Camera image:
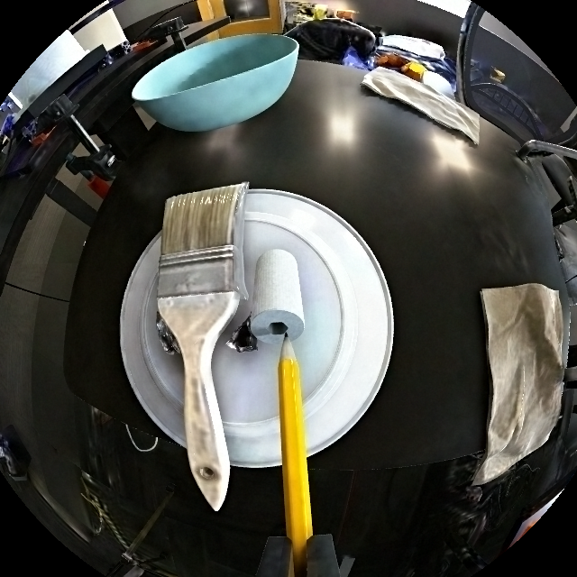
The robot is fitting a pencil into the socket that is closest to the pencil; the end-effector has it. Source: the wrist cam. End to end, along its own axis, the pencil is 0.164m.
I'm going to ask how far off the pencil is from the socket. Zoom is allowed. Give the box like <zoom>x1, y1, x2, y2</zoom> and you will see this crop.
<zoom>220, 300, 320, 400</zoom>
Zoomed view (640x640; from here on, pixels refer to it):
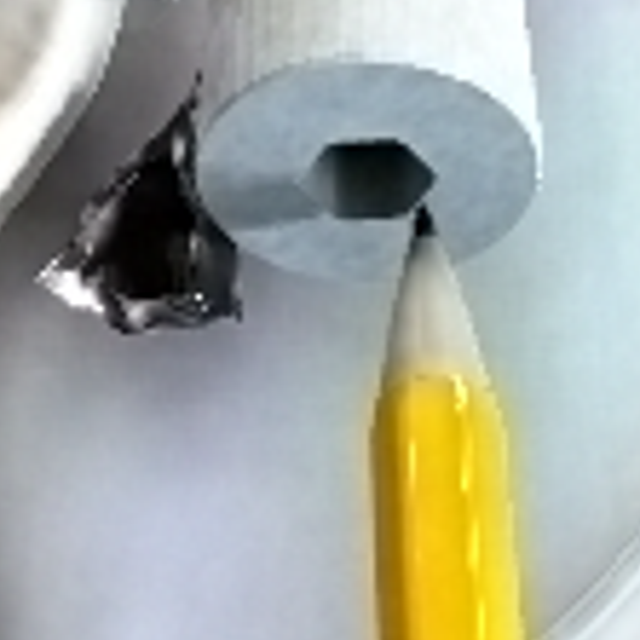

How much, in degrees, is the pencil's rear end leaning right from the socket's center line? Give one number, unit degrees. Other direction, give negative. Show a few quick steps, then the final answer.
Leading end at (422, 206)
20 mm back along its center line: (440, 506)
If it were straight, that would be at (437, 491)
The difference has a component of 3.0 px right
At about 18.41 px/mm, that's 3.0 / 18.41 = 0.2 mm
Its rear end leans asin(0.2 / 20) = 1° that way, so its leading end points left
Answer: +1

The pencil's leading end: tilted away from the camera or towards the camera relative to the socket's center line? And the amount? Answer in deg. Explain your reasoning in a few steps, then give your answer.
Leading end at (422, 206)
20 mm back along its center line: (440, 506)
If it were straight, that would be at (437, 491)
The difference has a component of 16.0 px away from the camera
At about 8.28 px/mm, that's 16.0 / 8.28 = 1.9 mm
Its rear end leans asin(1.9 / 20) = 5° that way, so its leading end points towards the camera
Answer: Towards, 5 degrees

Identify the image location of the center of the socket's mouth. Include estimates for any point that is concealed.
(367, 181)

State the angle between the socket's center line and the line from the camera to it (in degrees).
50 degrees

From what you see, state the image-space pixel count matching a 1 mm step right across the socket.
16.2

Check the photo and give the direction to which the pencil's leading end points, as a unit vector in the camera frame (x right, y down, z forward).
[-0.06, -0.72, 0.69]

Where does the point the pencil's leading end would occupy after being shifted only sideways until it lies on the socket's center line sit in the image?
(368, 192)

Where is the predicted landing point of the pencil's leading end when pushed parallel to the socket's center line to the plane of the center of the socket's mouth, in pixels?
(421, 195)
